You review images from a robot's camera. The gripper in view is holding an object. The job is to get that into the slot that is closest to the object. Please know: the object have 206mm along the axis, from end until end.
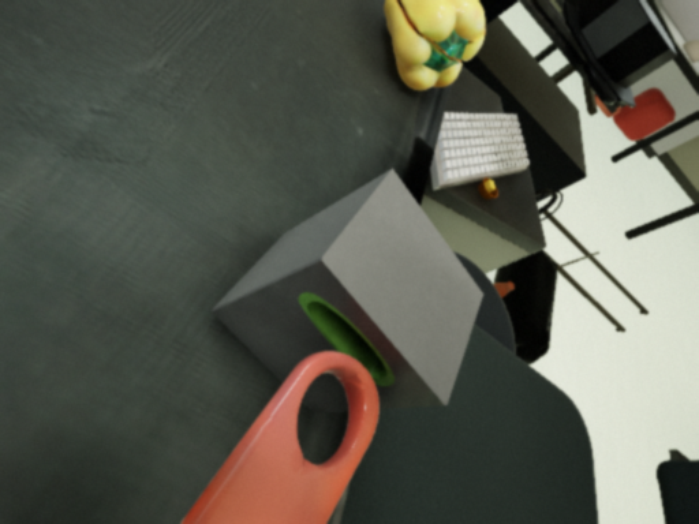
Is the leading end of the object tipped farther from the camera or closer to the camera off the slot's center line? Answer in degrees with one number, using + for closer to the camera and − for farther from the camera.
0

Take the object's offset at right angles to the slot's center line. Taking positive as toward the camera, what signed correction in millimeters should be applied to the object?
+2.2 mm

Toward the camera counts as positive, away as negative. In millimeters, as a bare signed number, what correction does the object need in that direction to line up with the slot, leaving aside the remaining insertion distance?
2.2

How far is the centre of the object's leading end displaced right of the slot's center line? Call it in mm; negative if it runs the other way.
4.7

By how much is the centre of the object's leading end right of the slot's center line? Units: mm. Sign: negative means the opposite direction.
4.7

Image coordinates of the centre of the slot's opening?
(348, 341)

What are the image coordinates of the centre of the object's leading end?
(356, 366)

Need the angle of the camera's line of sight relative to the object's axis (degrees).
59

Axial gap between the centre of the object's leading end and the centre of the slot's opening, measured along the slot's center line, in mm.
3.3 mm

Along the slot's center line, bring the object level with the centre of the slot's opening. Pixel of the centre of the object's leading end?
(362, 355)

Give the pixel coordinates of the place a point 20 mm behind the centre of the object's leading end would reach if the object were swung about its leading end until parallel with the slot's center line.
(315, 444)
